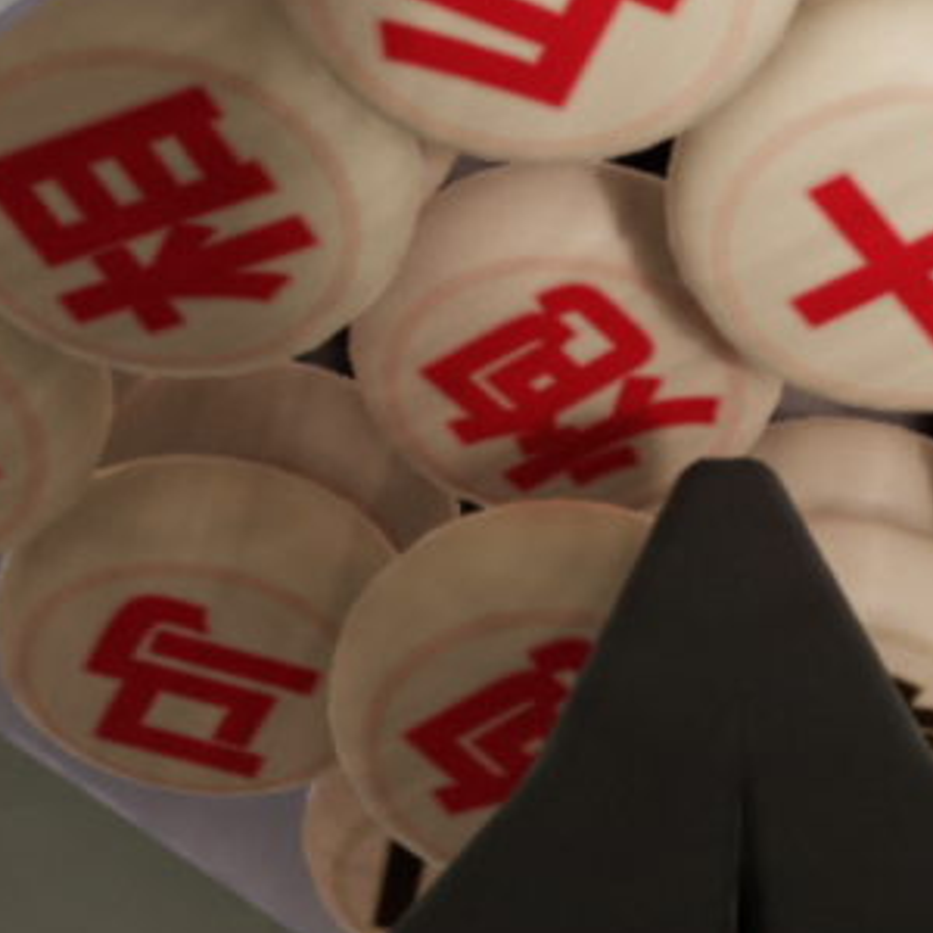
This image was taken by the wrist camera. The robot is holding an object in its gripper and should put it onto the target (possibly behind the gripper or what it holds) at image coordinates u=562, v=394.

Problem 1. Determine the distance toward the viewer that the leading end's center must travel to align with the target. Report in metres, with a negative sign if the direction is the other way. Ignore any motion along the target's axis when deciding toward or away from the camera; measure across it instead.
0.0120

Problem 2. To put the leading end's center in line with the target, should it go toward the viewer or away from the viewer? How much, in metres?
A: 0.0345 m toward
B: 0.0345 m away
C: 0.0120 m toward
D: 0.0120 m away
C

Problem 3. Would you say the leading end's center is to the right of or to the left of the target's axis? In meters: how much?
0.0020 m right

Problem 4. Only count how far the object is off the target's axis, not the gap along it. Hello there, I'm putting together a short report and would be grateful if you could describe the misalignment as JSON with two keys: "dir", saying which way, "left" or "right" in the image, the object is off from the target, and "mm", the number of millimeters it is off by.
{"dir": "right", "mm": 2.0}

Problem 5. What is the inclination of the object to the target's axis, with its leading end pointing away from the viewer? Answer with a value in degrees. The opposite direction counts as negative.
7

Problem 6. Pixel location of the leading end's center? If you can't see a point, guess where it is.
[567, 649]

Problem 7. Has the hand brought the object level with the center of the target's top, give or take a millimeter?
no

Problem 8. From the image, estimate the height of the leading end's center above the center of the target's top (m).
0.0087

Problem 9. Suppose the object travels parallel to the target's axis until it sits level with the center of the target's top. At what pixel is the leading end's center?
[579, 533]

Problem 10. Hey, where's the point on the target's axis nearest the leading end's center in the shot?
[549, 508]
